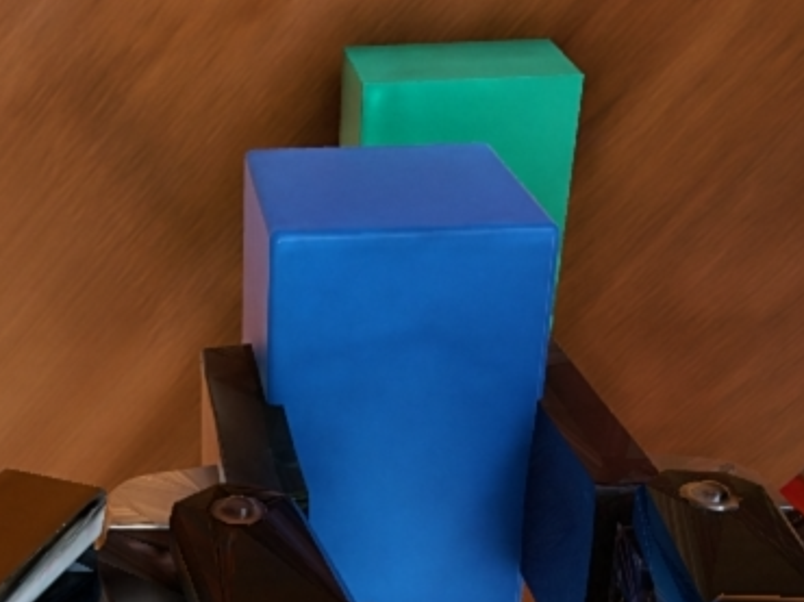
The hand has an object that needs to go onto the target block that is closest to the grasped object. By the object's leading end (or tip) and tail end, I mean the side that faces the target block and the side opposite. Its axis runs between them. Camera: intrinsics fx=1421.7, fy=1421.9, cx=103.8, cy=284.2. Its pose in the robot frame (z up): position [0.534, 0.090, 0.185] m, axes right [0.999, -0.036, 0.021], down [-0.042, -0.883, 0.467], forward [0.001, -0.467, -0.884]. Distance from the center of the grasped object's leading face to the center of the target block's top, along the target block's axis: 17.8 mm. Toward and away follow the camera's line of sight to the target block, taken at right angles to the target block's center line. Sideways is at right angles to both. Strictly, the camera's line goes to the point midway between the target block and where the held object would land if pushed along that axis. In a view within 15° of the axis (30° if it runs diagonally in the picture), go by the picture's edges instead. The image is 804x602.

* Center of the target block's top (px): [454, 290]
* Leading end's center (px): [356, 372]
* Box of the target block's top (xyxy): [341, 73, 585, 477]
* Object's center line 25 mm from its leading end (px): [395, 470]
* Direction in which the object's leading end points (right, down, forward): [-0.01, -0.38, 0.93]
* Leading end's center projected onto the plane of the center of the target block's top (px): [332, 304]
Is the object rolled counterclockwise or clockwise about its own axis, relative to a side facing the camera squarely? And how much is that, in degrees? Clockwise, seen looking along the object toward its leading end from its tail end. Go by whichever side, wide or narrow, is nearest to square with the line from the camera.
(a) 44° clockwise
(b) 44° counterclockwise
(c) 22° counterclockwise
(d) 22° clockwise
d
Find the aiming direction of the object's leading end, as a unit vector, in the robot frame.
[0.01, -0.10, -0.99]
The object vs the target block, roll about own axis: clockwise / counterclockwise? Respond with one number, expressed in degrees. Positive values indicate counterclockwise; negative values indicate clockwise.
-1
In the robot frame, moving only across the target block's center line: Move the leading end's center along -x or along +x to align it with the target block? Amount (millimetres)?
+x, 17 mm
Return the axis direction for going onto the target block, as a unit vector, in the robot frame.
[0.00, 0.00, -1.00]
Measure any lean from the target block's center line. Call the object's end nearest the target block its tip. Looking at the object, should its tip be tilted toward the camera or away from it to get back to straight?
toward
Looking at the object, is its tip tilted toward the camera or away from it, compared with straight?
away
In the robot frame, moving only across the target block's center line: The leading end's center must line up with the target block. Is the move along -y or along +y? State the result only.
+y
